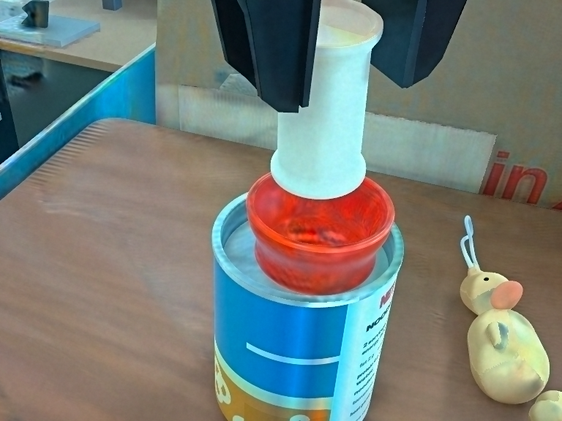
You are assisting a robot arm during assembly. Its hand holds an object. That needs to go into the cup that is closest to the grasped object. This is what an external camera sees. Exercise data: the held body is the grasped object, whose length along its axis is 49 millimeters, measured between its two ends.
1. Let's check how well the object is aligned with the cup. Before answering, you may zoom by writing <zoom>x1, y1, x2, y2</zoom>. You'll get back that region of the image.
<zoom>150, 0, 490, 340</zoom>
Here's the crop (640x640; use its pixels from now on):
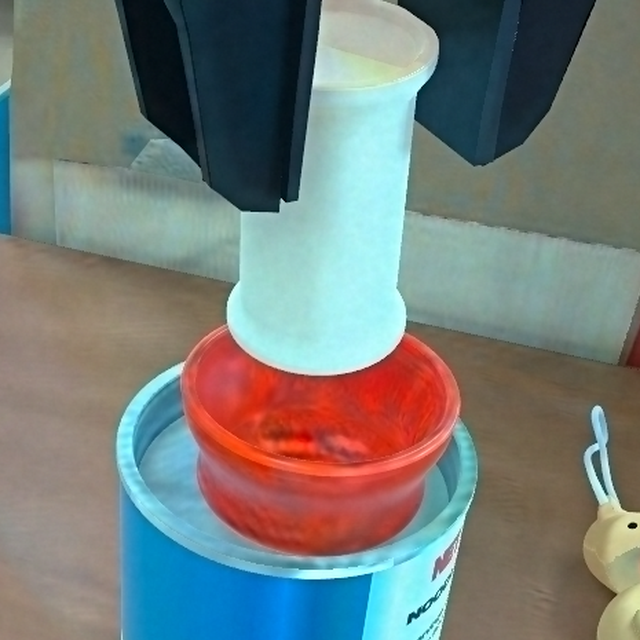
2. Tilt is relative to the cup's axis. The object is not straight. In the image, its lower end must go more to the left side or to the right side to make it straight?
left
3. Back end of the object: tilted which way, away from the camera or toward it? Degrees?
Toward the camera, 6°
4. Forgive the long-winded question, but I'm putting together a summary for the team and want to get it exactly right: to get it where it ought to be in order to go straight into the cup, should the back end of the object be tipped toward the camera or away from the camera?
Away
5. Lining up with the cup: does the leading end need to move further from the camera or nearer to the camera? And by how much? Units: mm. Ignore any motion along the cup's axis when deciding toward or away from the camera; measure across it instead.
nearer, 0.3 mm
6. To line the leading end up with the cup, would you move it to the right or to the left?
right
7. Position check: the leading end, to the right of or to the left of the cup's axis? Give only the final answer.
left
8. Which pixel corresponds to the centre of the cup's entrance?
(321, 380)
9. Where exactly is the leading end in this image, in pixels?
(315, 319)
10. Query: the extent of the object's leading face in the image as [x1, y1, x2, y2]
[226, 266, 404, 377]
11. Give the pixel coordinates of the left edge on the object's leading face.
(227, 312)
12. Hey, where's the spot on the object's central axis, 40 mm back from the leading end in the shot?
(328, 97)
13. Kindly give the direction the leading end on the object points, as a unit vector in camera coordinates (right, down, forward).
[-0.01, 0.74, 0.67]
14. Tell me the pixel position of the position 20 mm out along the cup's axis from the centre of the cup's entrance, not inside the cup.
(332, 278)
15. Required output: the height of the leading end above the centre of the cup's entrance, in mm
11.9 mm
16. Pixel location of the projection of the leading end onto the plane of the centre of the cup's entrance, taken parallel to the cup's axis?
(309, 378)
